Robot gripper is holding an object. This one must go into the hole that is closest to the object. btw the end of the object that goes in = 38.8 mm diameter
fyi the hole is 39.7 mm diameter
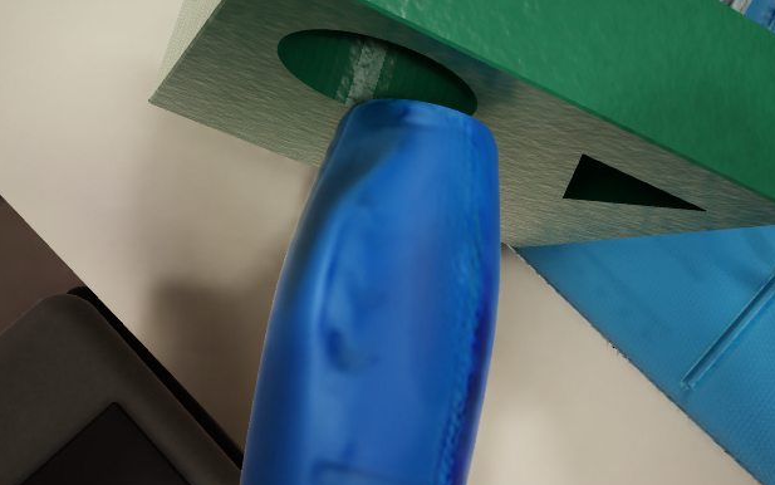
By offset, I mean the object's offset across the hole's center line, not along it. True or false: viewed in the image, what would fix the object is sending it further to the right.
False

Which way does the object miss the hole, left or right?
right

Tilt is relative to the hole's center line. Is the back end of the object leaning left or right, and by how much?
Right, 5.2°

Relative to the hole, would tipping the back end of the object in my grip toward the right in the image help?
No

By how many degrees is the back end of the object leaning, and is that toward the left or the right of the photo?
5.2°, toward the right.
